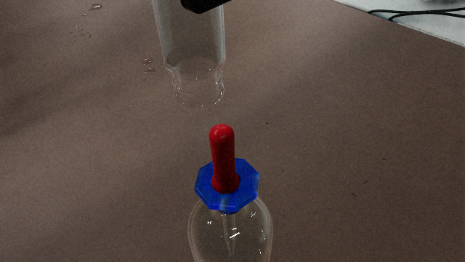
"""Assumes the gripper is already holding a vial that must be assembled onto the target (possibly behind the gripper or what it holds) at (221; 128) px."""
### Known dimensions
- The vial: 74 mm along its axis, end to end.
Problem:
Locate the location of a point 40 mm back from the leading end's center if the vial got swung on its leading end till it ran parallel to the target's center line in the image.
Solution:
(188, 11)
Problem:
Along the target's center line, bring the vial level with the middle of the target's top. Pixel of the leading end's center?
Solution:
(202, 120)
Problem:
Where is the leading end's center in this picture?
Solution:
(199, 93)
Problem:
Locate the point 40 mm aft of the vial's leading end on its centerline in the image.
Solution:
(188, 11)
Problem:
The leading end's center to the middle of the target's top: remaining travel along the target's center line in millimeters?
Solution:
17 mm
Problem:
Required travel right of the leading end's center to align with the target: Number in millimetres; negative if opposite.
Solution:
8
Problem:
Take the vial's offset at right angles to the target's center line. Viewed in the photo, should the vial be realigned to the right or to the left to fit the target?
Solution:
Right
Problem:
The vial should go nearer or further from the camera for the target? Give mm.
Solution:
Nearer, 7 mm.
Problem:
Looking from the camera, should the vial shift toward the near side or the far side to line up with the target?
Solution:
Near side
